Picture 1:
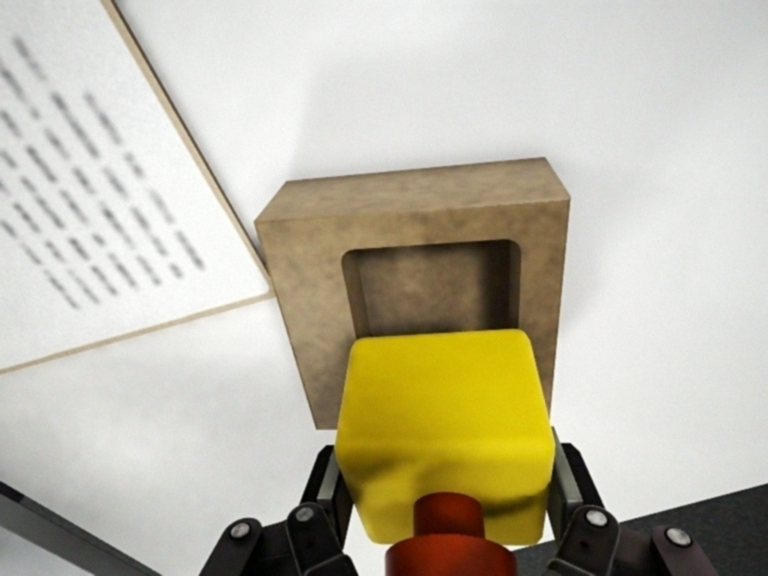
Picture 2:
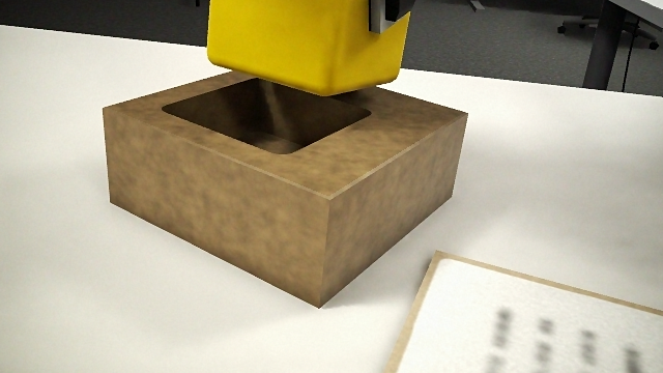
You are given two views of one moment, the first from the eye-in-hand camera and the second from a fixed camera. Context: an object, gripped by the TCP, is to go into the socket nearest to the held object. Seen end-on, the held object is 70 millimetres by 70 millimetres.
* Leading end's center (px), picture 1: (442, 383)
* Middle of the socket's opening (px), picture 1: (433, 318)
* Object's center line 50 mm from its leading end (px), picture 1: (447, 494)
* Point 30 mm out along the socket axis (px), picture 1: (433, 365)
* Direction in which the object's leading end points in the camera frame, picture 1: [0.07, -0.63, 0.77]
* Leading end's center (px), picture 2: (304, 74)
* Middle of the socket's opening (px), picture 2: (270, 110)
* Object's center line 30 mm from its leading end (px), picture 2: (313, 11)
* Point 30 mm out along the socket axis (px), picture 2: (273, 44)
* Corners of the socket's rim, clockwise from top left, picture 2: (155, 108), (260, 76), (376, 112), (283, 157)
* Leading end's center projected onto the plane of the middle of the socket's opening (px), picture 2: (303, 95)
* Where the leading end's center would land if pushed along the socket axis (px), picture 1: (442, 367)
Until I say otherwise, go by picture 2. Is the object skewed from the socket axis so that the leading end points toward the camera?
Yes
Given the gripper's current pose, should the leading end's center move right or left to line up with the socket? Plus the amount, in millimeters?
Left, 15.1 mm
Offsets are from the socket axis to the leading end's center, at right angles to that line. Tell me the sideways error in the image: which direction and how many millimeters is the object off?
Right, 15.1 mm
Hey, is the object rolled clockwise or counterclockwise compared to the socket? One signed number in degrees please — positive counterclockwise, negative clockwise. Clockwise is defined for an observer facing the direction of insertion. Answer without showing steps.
+0.9
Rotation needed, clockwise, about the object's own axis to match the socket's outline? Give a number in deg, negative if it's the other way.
+0.9
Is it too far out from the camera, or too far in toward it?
Too far out from the camera, 24.1 mm.
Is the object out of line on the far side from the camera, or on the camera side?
On the far side from the camera, 24.1 mm.
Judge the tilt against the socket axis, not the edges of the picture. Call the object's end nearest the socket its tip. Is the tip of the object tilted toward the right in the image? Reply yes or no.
no
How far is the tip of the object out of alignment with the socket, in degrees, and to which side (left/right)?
3.3 degrees, left
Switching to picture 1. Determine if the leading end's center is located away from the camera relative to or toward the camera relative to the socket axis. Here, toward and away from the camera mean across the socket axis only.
Away
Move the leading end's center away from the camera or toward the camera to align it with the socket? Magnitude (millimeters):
Toward, 28.2 mm
